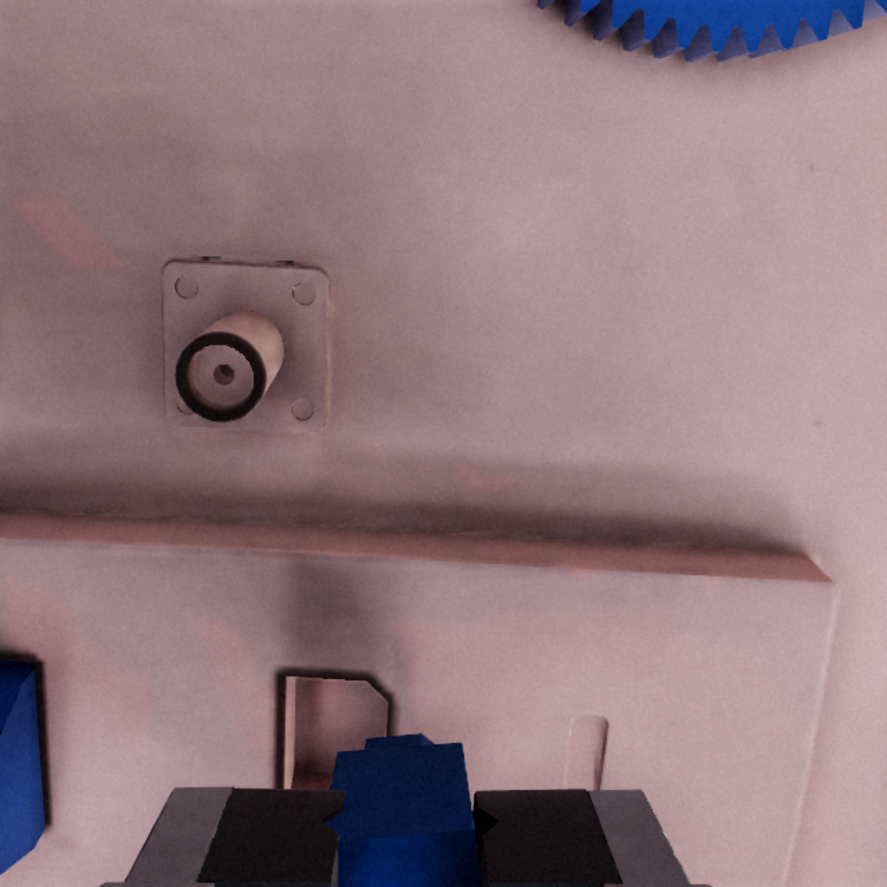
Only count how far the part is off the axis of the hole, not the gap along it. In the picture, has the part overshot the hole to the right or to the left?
It has overshot to the right.

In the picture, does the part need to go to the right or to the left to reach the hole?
It needs to go to the left.

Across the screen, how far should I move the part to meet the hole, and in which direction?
8.6 mm to the left

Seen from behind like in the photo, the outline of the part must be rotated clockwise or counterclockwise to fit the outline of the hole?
clockwise

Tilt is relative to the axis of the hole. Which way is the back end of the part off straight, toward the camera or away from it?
Toward the camera, by 10°.

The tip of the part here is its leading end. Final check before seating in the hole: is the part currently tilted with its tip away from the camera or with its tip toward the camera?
It is tilted with its tip 10° away from the camera.

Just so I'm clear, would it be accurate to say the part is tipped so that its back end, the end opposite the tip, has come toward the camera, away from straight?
Yes
